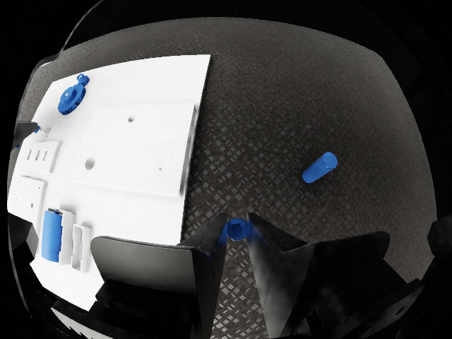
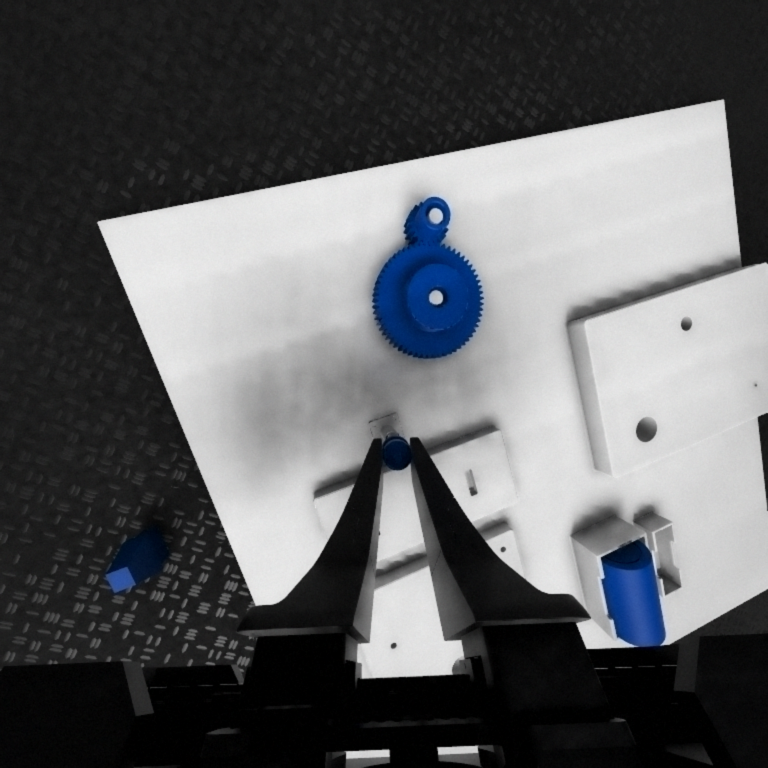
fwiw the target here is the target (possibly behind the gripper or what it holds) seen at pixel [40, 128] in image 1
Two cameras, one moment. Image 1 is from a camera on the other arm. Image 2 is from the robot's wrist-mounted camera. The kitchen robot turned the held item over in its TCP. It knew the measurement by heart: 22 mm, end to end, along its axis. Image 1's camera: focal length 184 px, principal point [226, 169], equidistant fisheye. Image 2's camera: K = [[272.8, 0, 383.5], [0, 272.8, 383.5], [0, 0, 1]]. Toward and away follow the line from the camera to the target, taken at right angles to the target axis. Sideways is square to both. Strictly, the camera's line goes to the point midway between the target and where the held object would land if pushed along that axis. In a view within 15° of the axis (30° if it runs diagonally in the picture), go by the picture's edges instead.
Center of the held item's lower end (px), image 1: [37, 130]
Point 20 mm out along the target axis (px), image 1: [32, 123]
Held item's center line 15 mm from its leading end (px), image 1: [32, 124]
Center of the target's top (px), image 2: [392, 438]
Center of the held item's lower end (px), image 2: [395, 449]
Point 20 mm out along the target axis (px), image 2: [402, 451]
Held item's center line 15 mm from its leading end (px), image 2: [397, 455]
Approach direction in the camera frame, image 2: [-0.18, -0.09, 0.98]
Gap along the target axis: 4.1 mm
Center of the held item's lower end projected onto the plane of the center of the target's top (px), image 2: [393, 447]
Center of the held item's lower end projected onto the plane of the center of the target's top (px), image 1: [39, 131]
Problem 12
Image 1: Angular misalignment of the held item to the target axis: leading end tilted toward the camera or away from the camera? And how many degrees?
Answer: 9.3° toward
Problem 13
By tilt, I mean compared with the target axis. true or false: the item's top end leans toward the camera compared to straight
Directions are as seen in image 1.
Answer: false
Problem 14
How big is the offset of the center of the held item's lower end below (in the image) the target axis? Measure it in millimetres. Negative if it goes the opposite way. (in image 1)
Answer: 4.5
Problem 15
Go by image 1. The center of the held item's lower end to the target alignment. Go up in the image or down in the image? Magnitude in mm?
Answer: 4.5 mm up
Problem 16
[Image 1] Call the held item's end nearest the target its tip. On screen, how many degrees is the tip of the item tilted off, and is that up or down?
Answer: 8.2°, down
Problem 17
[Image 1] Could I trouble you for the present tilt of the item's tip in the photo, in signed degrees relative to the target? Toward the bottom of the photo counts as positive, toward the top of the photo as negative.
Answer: +8.2°
